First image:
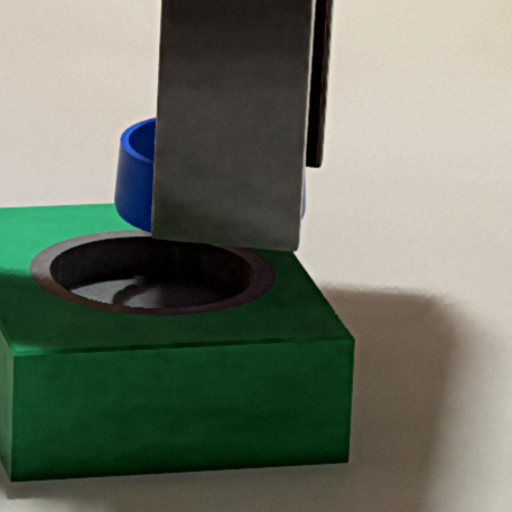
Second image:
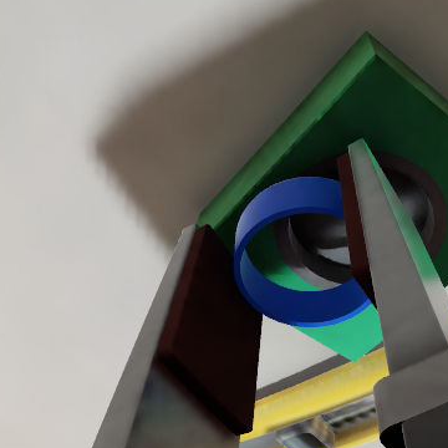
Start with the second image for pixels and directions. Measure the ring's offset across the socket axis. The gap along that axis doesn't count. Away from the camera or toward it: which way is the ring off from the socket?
toward

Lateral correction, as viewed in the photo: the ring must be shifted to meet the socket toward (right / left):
Right

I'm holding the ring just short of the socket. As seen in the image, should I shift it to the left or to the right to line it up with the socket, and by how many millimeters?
To the right, 12.1 mm

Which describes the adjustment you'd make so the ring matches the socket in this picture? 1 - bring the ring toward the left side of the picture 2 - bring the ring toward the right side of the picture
2
